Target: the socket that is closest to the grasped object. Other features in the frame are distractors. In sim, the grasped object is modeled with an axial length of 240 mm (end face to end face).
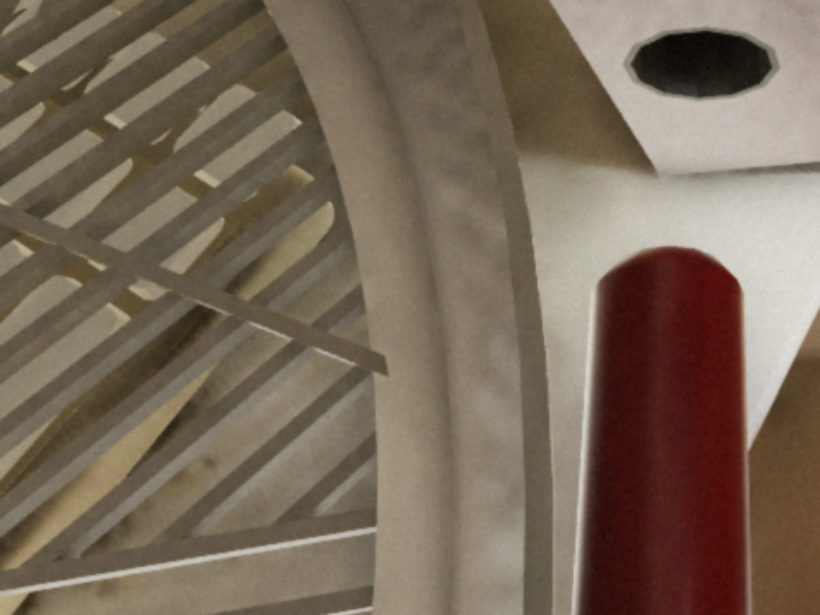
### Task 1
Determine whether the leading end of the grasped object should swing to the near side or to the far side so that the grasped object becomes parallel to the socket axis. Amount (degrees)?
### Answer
3° to the near side
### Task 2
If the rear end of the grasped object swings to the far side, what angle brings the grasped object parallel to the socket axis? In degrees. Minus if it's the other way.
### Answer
+3
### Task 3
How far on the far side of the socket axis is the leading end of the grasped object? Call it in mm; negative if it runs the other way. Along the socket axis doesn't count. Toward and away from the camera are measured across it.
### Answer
+1.6
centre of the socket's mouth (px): [701, 66]
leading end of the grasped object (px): [668, 264]
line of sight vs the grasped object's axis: 69°
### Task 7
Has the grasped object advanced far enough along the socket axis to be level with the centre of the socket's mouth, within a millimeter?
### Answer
no
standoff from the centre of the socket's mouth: 30.5 mm
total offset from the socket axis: 4.7 mm
